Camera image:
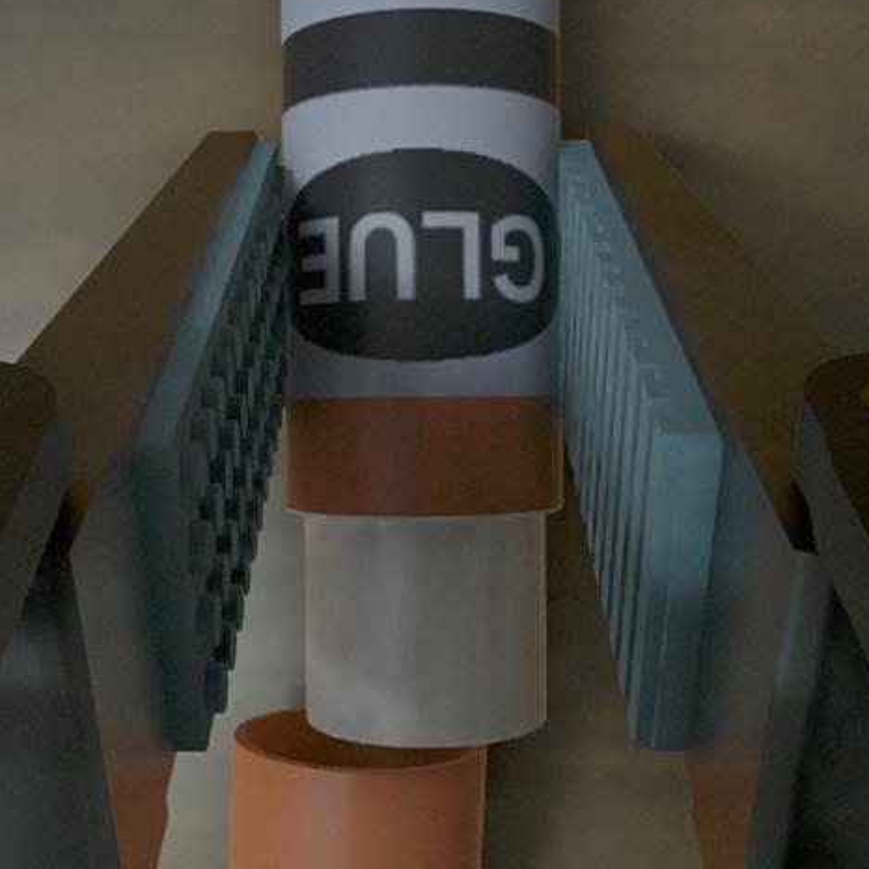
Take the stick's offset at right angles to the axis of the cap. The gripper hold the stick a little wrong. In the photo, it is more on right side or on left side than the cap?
Right side
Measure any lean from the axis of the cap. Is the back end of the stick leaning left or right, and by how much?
Left, 3°
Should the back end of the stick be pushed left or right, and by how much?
Right, 3°
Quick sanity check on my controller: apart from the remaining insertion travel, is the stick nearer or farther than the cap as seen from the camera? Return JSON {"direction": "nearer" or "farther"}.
{"direction": "nearer"}
